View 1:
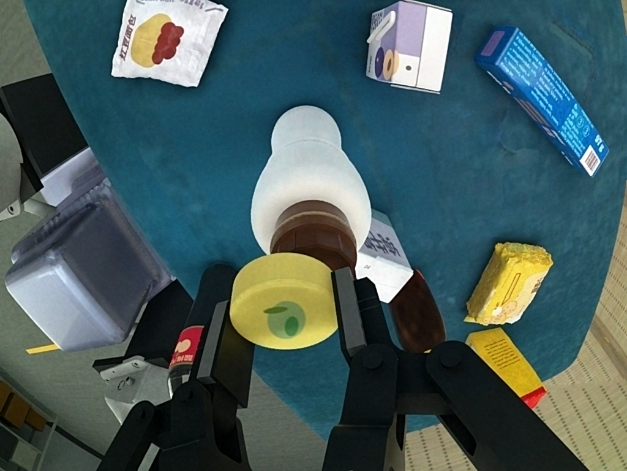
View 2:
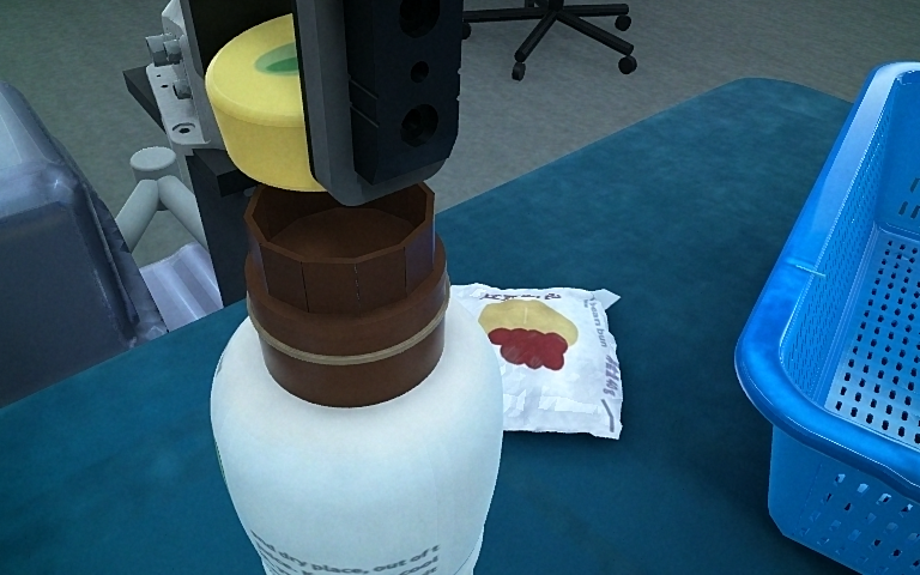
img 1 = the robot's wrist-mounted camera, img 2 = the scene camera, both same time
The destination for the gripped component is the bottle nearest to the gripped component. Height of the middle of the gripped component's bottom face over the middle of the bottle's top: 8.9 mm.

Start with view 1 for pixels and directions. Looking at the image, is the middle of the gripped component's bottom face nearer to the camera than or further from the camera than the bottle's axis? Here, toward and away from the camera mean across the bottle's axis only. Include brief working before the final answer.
View 1: leading end at (285, 290), bottle at (315, 278)
View 2: leading end at (337, 128), bottle at (341, 204)
Let g be the gap along the axis, d the offset away from view 1's camera, and s the offset to the right in view 1
s ≈ -11.6 mm
In view 1 it looks 3.6 mm out along the axis: 0.65 g + 0.76 d + 0.05 s = 3.6
In view 2 it looks 14.0 mm out along the axis: 0.83 g - 0.07 d - 0.56 s = 14.0
Solving: g = 8.9 mm, d = -2.1 mm
=> nearer
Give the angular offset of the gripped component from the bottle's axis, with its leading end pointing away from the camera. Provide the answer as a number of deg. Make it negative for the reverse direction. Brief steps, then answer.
Leading end at (285, 290)
10 mm back along its center line: (286, 310)
If it were straight, that would be at (285, 308)
The difference has a component of 2.1 px further from the camera
At about 1.94 px/mm, that's 2.1 / 1.94 = 1.1 mm
Its tail end leans asin(1.1 / 10) = 6° that way, so its leading end points nearer to the camera
=> -6
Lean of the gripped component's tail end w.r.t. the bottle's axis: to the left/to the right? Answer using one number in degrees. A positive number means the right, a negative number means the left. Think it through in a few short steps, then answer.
Leading end at (285, 290)
10 mm back along its center line: (286, 310)
If it were straight, that would be at (285, 308)
The difference has a component of 1.0 px to the right
At about 2.77 px/mm, that's 1.0 / 2.77 = 0.4 mm
Its tail end leans asin(0.4 / 10) = 2° that way, so its leading end points to the left
=> 2
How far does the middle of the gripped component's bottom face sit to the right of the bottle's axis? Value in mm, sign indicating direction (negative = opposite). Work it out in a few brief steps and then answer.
Leading end at (285, 290), bottle at (315, 278)
Gap along the axis ≈ 8.9 mm
Pushed straight on, it lands at (286, 275)
Its miss has a component of 28.6 px to the left
Scale that way ≈ 2.46 px/mm
Offset = 28.6 / 2.46 = 11.6 mm
=> -11.6
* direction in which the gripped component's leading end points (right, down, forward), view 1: [-0.07, -0.62, 0.78]
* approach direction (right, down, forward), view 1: [-0.04, -0.54, 0.84]
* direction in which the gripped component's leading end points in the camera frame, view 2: [0.07, 0.71, 0.70]
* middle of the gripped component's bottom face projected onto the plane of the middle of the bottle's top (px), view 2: (341, 170)
